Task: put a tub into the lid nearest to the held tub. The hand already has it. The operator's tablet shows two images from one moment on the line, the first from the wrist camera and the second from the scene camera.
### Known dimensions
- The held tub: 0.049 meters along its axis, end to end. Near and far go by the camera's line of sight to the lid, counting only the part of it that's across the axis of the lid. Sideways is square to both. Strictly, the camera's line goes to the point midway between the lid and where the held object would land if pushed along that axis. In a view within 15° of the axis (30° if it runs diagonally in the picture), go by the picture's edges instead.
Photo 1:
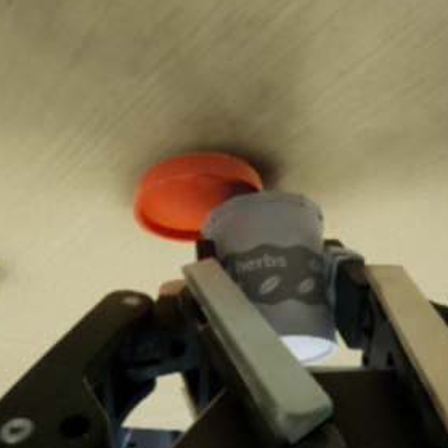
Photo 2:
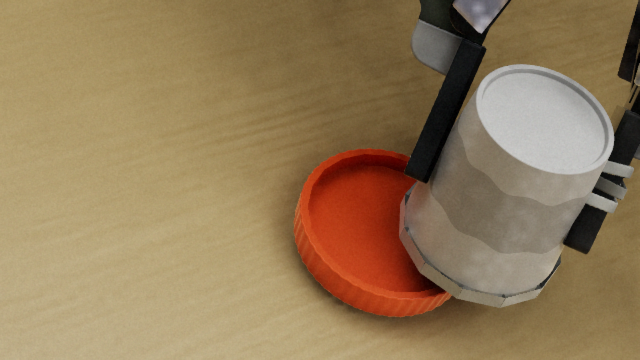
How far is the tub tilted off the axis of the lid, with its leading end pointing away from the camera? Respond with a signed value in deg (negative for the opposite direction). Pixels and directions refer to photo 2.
-1

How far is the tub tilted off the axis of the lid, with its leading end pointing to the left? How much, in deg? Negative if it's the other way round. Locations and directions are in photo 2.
-1

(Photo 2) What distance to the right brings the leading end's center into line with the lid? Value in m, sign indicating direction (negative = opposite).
-0.023
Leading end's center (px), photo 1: x=260, y=224
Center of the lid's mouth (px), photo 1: x=198, y=212
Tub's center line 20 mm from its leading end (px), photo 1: x=267, y=272
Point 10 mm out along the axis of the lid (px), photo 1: x=200, y=234
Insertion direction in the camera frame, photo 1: [-0.02, -0.85, 0.52]
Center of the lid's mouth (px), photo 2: x=390, y=221
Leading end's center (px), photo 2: x=477, y=238
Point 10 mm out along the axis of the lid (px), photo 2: x=401, y=199
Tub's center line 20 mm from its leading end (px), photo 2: x=503, y=192
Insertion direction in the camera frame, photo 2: [-0.27, 0.61, 0.75]
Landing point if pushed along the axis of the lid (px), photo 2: x=467, y=253
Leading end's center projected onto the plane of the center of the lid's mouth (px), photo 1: x=258, y=208
